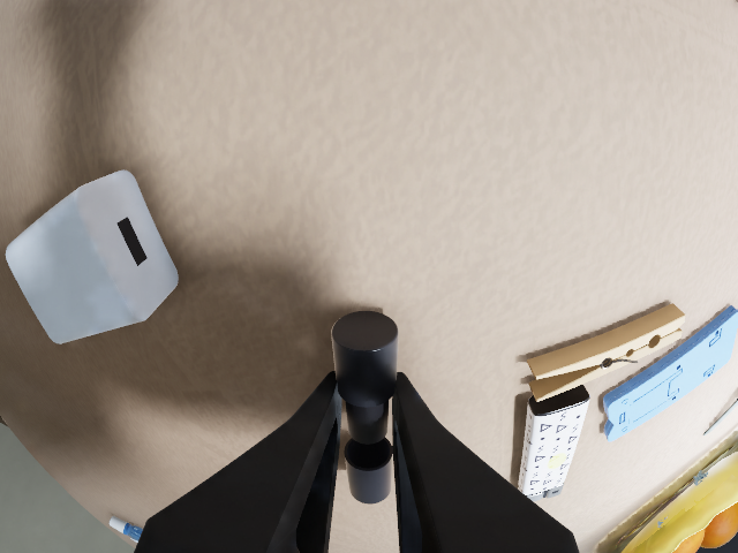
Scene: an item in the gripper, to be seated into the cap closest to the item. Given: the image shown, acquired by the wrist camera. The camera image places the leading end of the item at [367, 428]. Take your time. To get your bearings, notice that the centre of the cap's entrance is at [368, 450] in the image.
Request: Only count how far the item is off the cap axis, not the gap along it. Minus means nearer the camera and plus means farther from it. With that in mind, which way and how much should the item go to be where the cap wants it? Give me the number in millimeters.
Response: -1.5 mm

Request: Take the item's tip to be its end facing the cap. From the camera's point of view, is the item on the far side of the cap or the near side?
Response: The far side

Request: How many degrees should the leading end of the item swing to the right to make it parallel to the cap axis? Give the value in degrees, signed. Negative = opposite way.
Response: 0.5

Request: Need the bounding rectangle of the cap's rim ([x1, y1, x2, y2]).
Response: [346, 434, 389, 468]

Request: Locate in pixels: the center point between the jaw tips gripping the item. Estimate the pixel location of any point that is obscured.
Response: [367, 386]

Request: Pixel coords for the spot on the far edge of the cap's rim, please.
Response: [367, 434]

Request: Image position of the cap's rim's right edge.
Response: [389, 449]

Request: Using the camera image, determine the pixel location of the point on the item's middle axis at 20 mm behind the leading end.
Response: [366, 389]

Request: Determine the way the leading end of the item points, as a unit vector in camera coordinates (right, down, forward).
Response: [0.02, 0.87, 0.48]

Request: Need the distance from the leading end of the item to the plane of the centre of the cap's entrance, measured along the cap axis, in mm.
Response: 11.9

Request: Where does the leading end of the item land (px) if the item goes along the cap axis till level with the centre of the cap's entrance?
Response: [368, 447]

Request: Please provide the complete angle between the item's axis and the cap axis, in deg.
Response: 1.5
